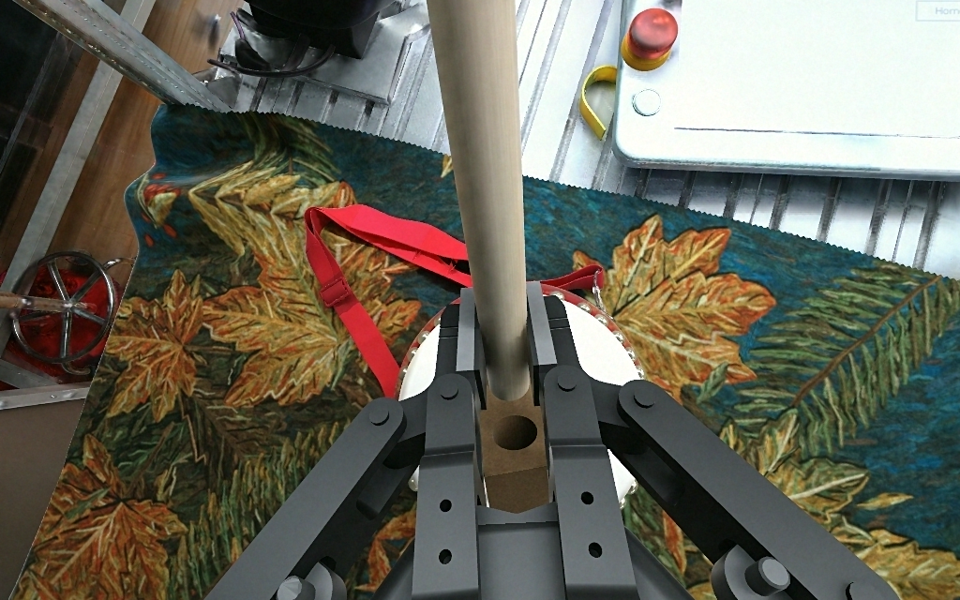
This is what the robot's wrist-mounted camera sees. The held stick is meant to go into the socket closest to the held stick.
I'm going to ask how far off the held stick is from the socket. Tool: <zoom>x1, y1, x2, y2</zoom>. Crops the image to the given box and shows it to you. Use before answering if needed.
<zoom>420, 250, 650, 480</zoom>
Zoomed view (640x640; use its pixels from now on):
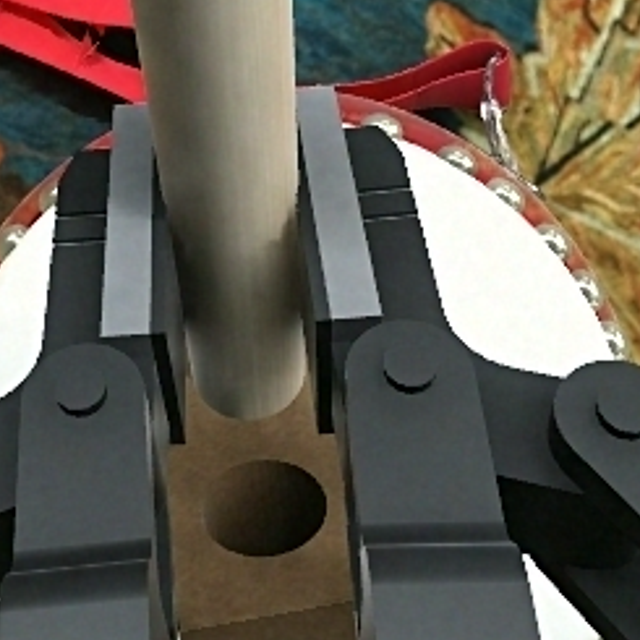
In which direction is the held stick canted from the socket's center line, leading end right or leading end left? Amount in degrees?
left, 1°
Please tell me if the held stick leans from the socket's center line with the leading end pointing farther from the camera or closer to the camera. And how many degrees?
farther, 14°
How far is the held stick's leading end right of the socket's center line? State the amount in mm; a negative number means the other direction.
0
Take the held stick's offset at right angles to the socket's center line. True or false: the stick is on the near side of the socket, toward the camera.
True
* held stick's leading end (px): (248, 378)
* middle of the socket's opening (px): (263, 506)
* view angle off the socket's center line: 44°
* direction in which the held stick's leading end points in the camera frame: [0.11, 0.75, 0.65]
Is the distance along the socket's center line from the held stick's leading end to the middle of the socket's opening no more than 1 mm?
no
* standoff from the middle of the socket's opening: 25 mm
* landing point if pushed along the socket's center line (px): (264, 510)
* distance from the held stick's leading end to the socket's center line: 1 mm
